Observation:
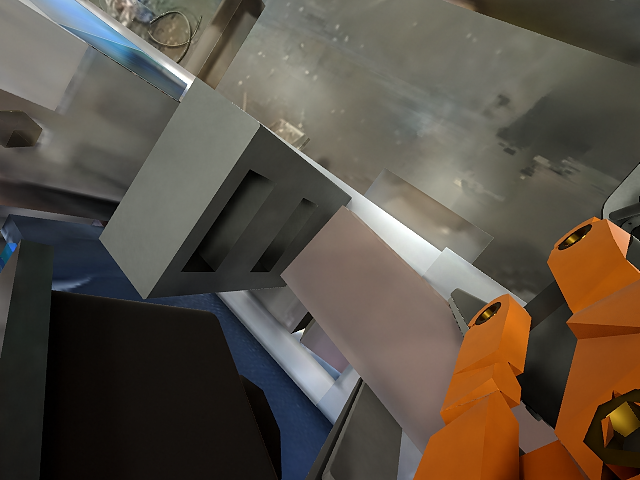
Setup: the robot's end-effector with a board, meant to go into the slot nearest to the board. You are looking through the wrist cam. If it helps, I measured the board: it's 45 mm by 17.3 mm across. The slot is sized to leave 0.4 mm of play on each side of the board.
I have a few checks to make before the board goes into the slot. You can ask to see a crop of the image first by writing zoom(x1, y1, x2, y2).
zoom(130, 110, 480, 460)
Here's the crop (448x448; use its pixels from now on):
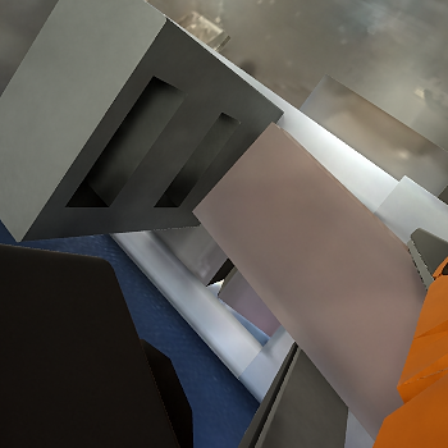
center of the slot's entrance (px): (198, 163)
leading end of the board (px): (241, 171)
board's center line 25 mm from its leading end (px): (284, 218)
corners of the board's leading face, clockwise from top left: (272, 121), (288, 132), (214, 212), (192, 211)
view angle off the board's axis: 67°
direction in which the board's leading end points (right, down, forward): [-0.62, -0.67, 0.40]
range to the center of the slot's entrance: 15.6 cm
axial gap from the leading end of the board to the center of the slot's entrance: 16.4 mm
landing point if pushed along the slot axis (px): (212, 146)
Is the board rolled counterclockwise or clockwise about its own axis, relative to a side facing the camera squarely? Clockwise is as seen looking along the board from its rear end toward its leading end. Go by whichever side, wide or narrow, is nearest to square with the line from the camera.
counterclockwise
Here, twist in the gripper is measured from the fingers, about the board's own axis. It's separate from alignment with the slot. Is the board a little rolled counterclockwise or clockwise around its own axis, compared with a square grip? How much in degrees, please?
0°
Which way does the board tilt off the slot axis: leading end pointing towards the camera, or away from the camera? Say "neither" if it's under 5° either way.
neither
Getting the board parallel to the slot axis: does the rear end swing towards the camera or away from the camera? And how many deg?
2° away
